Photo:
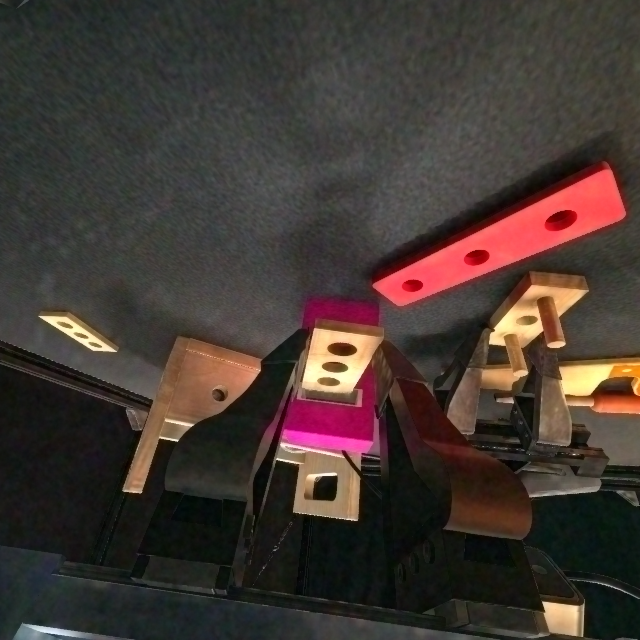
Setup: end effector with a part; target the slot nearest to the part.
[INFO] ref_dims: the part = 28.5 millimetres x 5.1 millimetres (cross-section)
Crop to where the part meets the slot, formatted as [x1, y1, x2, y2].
[260, 310, 380, 430]
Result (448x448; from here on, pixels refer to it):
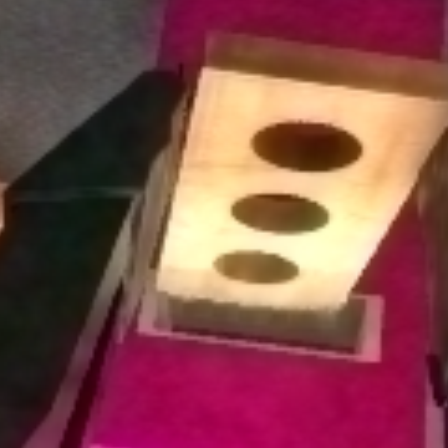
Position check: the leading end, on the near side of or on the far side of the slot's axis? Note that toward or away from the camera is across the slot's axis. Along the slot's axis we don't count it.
Far side
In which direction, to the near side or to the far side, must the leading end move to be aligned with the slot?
Near side
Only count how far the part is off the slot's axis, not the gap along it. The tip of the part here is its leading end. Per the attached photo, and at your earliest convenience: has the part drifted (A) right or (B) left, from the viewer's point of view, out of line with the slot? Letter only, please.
B
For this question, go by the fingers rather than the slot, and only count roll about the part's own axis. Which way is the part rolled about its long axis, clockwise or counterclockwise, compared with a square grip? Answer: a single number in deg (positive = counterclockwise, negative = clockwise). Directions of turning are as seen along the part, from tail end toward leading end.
1
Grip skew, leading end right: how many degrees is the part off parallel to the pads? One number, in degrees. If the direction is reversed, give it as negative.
0
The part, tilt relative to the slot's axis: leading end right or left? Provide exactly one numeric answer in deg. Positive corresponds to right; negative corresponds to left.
-8
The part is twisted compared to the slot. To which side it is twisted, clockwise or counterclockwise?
Counterclockwise
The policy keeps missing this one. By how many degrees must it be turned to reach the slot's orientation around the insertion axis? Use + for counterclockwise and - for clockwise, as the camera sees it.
-2°
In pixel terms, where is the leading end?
(247, 286)
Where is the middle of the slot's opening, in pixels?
(260, 314)
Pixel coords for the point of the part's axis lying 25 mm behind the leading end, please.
(271, 223)
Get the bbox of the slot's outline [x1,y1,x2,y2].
[153, 274, 367, 356]
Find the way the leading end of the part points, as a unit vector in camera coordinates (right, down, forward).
[-0.12, 0.52, 0.85]
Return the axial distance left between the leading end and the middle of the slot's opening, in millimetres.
1.9
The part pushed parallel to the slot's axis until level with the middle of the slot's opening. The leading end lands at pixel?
(247, 290)
